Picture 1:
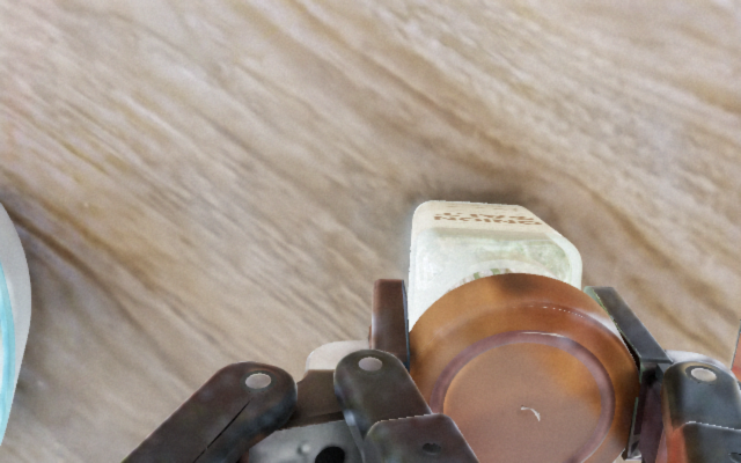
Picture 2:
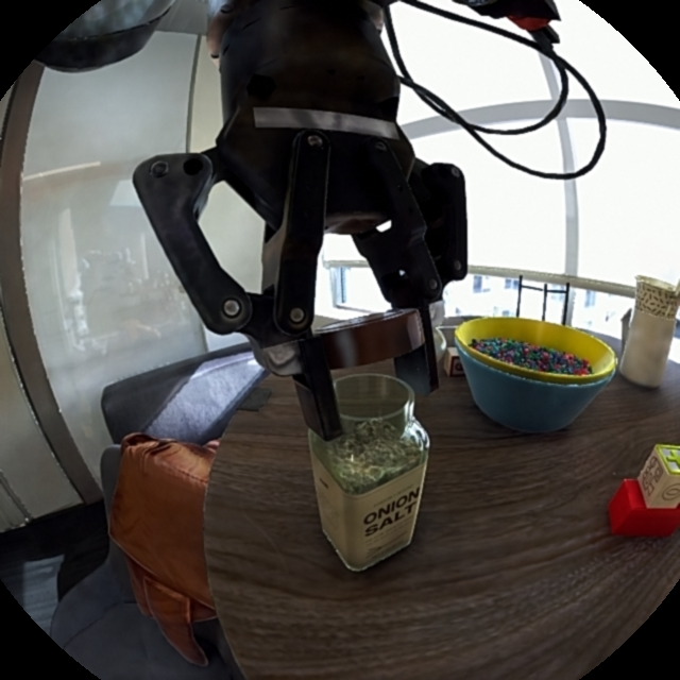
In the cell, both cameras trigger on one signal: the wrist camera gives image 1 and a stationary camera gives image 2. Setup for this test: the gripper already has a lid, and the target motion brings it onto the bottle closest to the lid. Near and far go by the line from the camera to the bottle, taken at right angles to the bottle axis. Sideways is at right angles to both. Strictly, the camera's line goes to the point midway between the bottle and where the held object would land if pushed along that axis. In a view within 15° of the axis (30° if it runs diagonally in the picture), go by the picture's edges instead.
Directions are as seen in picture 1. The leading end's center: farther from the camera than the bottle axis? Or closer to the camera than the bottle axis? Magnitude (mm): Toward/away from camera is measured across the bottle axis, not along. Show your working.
Picture 1: leading end at (511, 373), bottle at (501, 343)
Picture 2: leading end at (365, 351), bottle at (366, 393)
Let g be the gap along the axis, d the offset away from picture 1's camera, and s the offset to the right in picture 1
s ≈ -0.4 mm
In picture 1 it looks 6.1 mm out along the axis: 0.31 g + 0.95 d = 6.1
In picture 2 it looks 15.9 mm out along the axis: 0.87 g + 0.27 d - 0.41 s = 15.9
Solving: g = 17.9 mm, d = 0.6 mm
Final answer: 0.6 mm farther
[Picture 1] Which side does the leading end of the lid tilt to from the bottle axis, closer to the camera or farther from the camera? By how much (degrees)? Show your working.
Leading end at (511, 373)
10 mm back along its center line: (519, 403)
If it were straight, that would be at (517, 391)
The difference has a component of 13.1 px farther from the camera
At about 5.14 px/mm, that's 13.1 / 5.14 = 2.5 mm
Its rear end leans asin(2.5 / 10) = 14° that way, so its leading end points closer to the camera
Final answer: 14° closer
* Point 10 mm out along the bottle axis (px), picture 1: (507, 357)
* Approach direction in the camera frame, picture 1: [0.07, -0.14, 0.99]
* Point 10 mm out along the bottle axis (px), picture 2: (366, 371)
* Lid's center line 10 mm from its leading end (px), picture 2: (359, 326)
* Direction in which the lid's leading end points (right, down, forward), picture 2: [0.22, 0.97, 0.12]
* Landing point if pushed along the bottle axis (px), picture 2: (366, 393)
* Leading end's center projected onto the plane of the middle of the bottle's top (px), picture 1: (500, 346)
